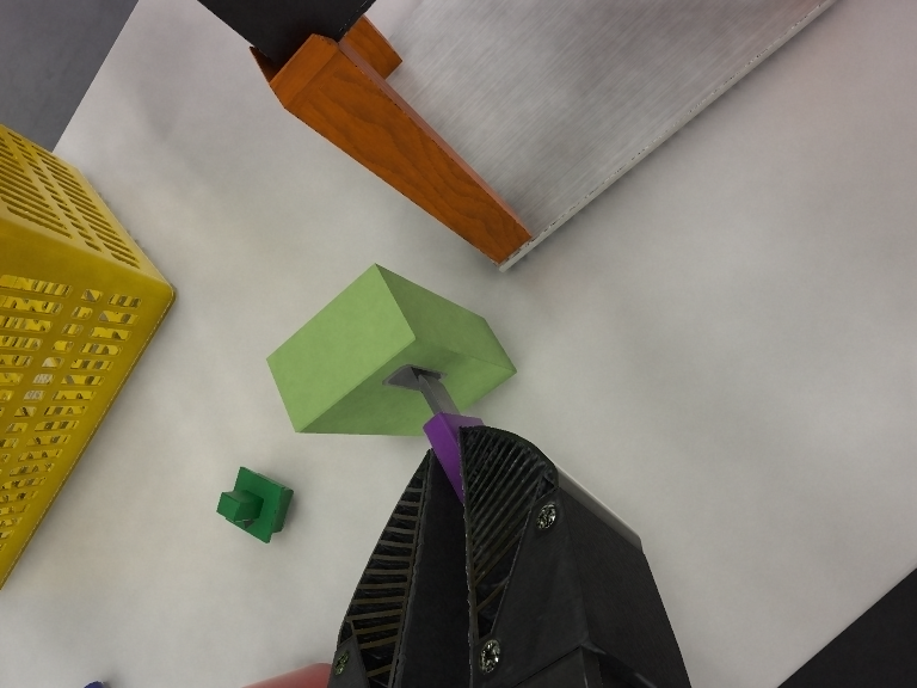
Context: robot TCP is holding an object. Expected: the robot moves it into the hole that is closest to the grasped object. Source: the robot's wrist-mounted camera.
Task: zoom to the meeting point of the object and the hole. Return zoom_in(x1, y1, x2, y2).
zoom_in(360, 310, 490, 440)
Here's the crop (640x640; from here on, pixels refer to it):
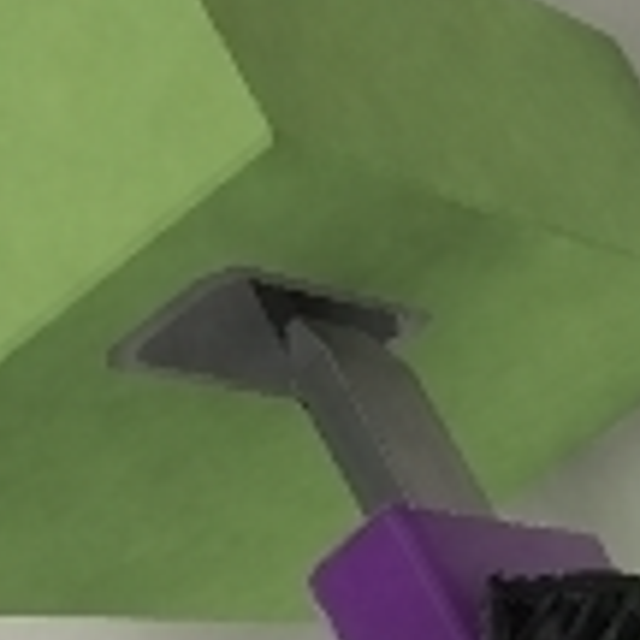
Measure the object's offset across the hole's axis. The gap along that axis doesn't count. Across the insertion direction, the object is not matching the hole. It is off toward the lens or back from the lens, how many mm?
Toward the lens, 4 mm.
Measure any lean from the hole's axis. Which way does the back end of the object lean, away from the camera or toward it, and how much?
Toward the camera, 6 degrees.
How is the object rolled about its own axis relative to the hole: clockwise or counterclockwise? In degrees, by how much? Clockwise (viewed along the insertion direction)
Counterclockwise, 3°
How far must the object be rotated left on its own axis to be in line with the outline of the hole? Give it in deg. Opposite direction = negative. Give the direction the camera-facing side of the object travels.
-3
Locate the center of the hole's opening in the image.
(278,338)
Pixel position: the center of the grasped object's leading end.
(324,327)
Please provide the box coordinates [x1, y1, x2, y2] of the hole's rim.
[122, 274, 418, 394]
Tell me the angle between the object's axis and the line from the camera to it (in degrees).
62°
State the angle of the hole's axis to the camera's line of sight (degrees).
68°
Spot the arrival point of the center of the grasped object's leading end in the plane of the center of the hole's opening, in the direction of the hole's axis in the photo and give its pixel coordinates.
(309,298)
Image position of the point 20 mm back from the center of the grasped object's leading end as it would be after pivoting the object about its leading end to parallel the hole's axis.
(463,585)
